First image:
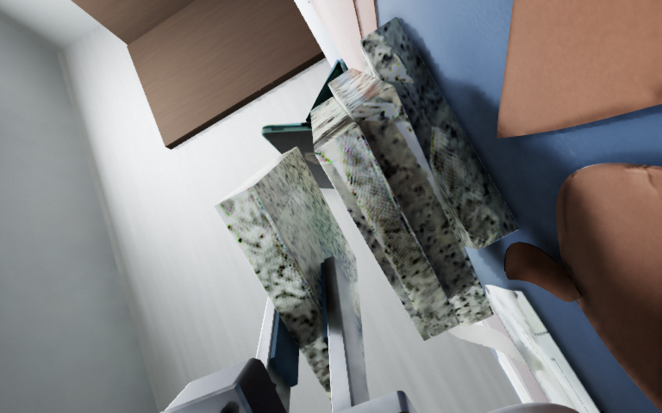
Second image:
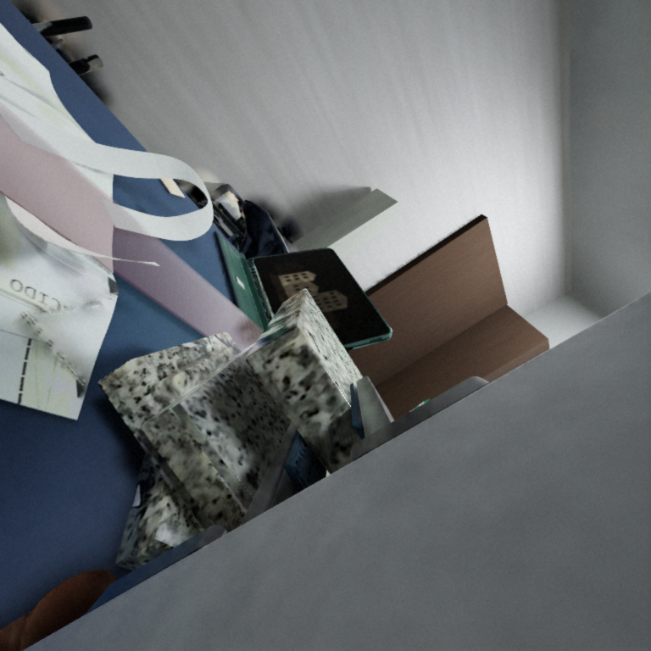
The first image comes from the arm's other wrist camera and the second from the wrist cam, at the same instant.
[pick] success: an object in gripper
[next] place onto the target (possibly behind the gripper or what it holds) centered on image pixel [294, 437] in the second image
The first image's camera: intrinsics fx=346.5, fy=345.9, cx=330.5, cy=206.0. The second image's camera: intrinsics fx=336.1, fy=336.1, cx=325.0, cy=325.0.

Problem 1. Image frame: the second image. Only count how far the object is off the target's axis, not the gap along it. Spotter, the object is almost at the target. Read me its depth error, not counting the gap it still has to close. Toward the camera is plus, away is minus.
+6 mm
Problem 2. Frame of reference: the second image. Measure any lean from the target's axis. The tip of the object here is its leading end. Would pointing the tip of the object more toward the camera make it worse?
Yes
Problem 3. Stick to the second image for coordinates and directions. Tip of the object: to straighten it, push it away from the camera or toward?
Away
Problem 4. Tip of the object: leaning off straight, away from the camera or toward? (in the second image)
Toward
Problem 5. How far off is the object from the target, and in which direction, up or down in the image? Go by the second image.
8 mm up
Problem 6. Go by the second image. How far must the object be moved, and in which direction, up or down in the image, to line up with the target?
8 mm down
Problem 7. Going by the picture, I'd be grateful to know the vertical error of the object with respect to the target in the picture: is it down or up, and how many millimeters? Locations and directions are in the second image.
Up, 8 mm
